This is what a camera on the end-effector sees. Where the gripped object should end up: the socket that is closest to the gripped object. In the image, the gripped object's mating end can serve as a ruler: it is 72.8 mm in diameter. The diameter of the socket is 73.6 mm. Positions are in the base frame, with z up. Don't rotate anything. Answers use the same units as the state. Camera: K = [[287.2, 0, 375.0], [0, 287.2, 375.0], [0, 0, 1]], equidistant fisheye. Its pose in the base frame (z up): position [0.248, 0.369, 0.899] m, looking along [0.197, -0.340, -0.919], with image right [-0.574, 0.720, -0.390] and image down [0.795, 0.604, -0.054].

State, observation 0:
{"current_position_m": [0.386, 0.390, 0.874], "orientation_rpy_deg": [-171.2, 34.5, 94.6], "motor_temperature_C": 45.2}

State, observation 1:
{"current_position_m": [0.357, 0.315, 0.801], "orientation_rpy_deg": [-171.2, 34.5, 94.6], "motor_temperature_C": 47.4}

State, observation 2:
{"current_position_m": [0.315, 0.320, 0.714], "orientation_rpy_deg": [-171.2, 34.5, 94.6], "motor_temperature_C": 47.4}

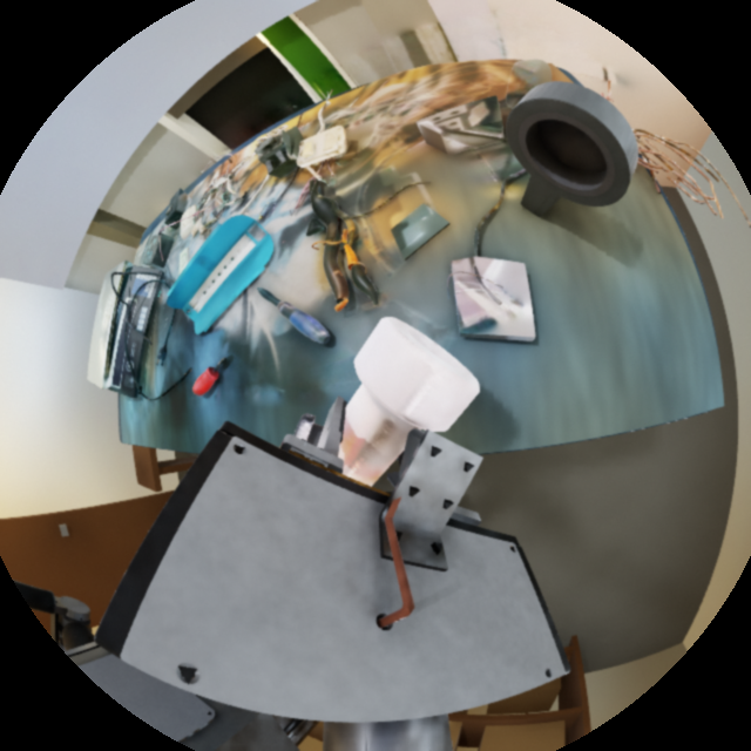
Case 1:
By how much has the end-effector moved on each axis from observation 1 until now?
[-0.042, 0.005, -0.087]

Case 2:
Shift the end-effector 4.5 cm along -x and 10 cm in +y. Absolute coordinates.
[0.270, 0.420, 0.714]
